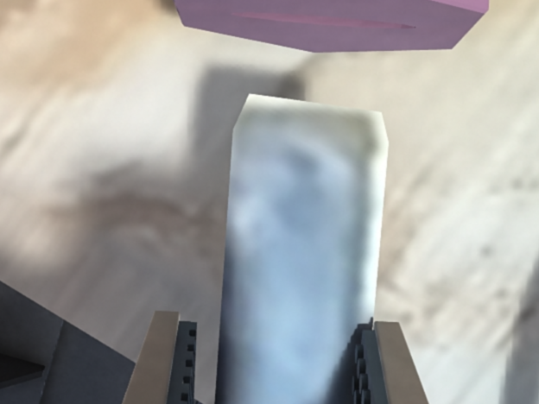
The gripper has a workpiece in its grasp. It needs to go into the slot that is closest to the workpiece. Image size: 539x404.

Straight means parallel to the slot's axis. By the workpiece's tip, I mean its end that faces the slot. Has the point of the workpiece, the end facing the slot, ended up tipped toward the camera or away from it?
Toward the camera
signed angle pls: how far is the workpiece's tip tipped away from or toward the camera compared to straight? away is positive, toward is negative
-5°
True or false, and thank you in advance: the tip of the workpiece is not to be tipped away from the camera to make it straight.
False
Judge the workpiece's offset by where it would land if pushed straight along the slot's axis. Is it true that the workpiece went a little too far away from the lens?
Yes
